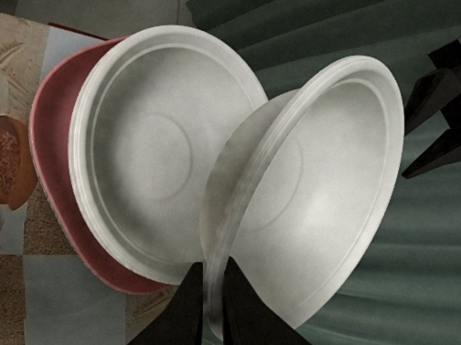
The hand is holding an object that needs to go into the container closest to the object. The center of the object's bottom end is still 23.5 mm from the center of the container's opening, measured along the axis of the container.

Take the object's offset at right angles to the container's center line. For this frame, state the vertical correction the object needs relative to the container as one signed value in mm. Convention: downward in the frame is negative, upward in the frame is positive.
+17.4 mm
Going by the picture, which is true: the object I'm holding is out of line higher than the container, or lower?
lower
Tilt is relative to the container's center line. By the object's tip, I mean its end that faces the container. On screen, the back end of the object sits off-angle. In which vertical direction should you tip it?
Up
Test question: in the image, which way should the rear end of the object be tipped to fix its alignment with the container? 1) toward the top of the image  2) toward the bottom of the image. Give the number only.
1
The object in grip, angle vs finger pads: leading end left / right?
left
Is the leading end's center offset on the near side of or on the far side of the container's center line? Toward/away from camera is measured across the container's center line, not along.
far side
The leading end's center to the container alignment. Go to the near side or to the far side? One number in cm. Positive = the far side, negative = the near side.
-1.96
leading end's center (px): (266, 183)
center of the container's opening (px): (204, 152)
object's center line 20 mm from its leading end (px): (296, 199)
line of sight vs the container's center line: 42°
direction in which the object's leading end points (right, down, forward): [-0.56, -0.31, 0.77]
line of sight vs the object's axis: 55°
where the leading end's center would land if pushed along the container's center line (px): (232, 183)
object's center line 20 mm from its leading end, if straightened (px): (299, 183)
